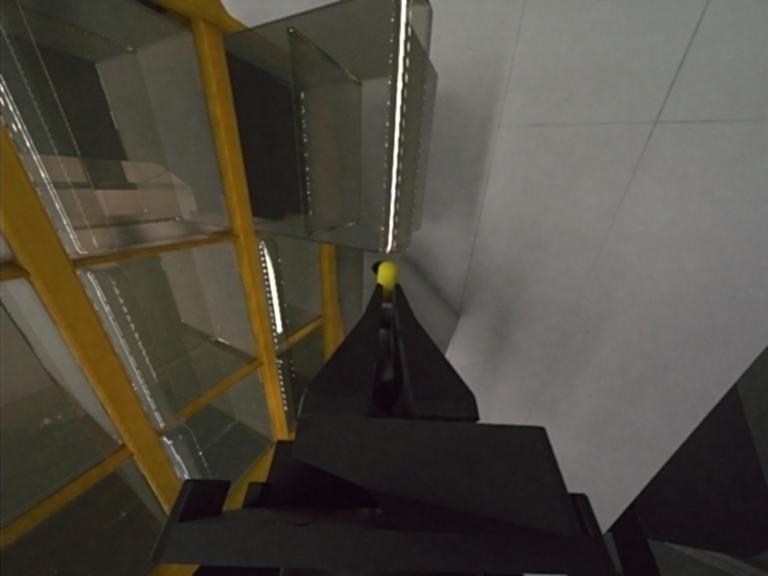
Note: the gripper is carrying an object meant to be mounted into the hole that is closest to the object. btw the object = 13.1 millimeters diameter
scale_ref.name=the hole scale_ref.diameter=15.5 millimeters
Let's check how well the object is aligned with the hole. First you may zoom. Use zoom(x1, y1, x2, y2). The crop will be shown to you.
zoom(320, 240, 420, 340)
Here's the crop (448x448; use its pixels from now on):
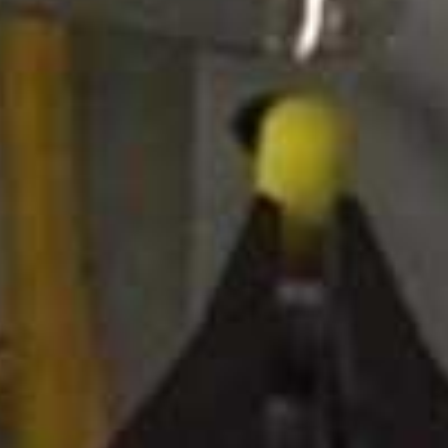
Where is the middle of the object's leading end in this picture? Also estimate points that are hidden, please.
(299, 249)
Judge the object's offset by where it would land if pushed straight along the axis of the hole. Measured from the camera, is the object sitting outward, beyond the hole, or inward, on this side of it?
Outward
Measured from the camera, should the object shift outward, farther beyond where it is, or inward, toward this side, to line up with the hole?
Inward
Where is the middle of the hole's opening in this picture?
(295, 349)
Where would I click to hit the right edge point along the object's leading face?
(348, 252)
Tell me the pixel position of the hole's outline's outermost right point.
(349, 353)
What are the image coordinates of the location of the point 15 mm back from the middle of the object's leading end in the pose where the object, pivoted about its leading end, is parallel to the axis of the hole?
(304, 167)
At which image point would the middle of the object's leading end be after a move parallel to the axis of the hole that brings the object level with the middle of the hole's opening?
(293, 333)
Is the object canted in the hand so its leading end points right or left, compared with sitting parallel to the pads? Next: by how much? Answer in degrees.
1° right
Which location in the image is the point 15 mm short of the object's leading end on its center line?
(304, 165)
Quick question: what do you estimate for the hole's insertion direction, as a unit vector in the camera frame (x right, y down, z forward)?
[-0.04, 0.70, 0.71]
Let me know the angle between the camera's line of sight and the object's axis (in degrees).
44
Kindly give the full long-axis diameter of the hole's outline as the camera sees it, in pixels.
107
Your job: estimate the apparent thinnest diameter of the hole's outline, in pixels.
86
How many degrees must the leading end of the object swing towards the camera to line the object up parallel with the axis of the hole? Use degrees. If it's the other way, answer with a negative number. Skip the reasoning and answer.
-1
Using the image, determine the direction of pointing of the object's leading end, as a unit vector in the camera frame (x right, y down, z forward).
[-0.03, 0.71, 0.70]
